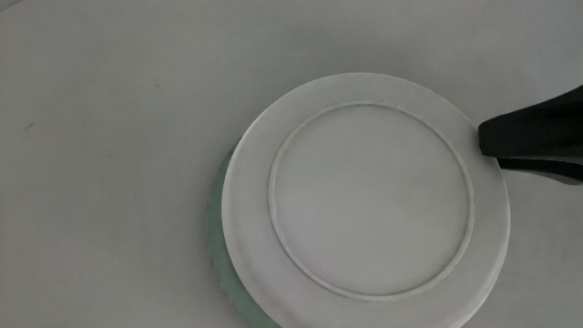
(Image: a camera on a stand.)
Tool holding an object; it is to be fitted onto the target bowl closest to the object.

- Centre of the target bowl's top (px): [334, 219]
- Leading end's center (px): [363, 200]
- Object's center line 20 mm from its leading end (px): [369, 193]
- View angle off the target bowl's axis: 10°
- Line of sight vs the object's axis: 17°
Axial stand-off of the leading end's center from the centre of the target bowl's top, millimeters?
Can't tell exactly from nearly end-on: roughly 9 to 39 mm. A look from the side would settle it.
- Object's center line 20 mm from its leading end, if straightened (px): [371, 196]
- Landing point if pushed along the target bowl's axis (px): [353, 206]
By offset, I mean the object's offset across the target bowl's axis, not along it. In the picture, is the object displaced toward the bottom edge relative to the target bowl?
No
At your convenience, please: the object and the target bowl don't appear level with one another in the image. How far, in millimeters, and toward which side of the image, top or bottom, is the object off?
Toward the top, 9 mm
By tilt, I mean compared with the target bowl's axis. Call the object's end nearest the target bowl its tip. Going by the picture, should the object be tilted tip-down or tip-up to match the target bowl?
tip-up
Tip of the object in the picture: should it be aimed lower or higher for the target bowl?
higher
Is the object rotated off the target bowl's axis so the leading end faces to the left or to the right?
Right
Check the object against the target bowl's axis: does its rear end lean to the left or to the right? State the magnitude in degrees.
Left, 2°
